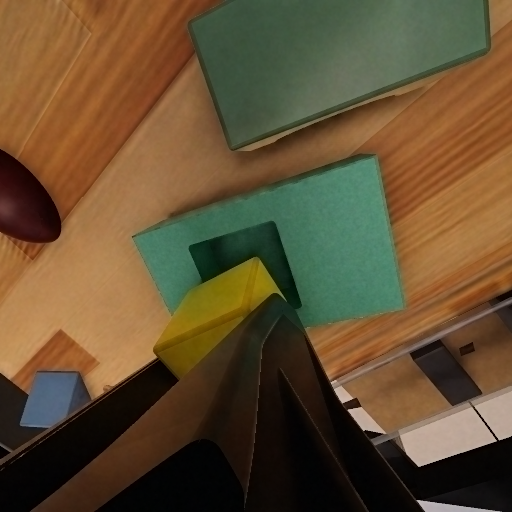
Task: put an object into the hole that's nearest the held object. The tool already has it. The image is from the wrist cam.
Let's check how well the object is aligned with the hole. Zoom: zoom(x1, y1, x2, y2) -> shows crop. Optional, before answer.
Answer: zoom(110, 110, 380, 380)
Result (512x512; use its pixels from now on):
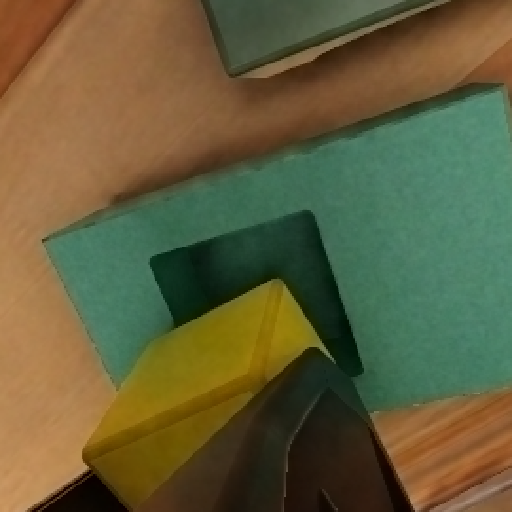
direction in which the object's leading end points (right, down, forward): [0.10, -0.41, 0.90]
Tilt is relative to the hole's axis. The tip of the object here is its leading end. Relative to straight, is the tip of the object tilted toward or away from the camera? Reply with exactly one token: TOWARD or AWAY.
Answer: TOWARD
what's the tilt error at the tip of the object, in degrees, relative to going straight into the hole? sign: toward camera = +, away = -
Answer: +2°
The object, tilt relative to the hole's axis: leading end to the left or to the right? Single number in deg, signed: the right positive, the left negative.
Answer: -4
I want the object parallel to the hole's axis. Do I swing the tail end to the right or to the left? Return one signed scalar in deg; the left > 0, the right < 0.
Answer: 4
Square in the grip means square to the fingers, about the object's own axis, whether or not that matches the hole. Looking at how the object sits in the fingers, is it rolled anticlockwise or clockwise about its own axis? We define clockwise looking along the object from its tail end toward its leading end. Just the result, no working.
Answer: clockwise
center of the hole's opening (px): [257, 316]
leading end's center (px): [255, 372]
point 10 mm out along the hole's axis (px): [245, 343]
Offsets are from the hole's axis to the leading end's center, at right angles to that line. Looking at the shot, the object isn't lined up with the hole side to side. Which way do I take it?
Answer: Left
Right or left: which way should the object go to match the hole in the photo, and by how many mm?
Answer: Left, 3.5 mm
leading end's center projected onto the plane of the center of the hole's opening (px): [258, 366]
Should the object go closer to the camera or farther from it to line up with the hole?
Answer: Closer
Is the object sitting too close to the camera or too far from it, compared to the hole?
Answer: Too far
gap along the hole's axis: 2.0 mm
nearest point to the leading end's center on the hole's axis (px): [254, 321]
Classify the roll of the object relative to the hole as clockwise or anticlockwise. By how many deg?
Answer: 12° anticlockwise
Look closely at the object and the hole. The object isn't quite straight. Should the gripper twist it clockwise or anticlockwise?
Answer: clockwise
